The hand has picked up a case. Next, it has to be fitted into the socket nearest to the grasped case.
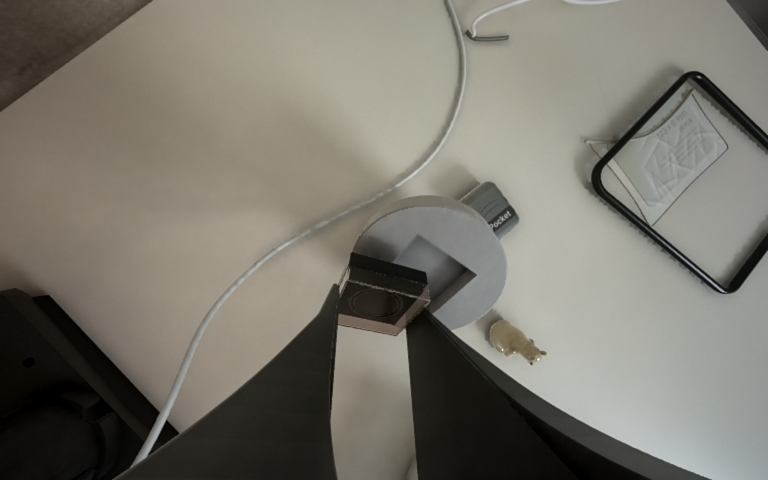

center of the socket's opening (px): (424, 278)
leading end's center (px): (376, 284)
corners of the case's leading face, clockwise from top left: (351, 250), (426, 271), (396, 309), (333, 295)
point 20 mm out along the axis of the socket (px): (425, 302)
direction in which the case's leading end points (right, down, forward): [0.02, -0.68, 0.74]
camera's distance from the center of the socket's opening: 13.9 cm
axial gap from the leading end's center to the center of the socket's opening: 11.2 mm
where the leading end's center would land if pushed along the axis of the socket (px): (379, 272)

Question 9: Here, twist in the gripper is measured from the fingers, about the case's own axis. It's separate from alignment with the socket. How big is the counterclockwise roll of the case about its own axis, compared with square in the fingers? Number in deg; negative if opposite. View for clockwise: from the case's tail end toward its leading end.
-0.3

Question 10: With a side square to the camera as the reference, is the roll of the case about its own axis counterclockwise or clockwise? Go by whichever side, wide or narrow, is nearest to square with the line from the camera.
clockwise

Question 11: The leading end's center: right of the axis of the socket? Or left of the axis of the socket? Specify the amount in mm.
left, 27.1 mm

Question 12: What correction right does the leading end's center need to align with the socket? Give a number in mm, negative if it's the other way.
+27.1

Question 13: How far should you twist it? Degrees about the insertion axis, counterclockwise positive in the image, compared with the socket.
-11.7

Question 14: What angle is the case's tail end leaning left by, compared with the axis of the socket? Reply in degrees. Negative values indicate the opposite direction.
-7.6

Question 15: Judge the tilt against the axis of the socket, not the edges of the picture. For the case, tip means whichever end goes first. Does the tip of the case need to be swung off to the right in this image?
Yes.

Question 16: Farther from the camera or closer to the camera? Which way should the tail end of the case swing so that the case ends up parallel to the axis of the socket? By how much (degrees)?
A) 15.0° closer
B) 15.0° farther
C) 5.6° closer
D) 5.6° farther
A

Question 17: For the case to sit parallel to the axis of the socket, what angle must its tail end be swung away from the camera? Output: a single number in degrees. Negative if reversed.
-15.0
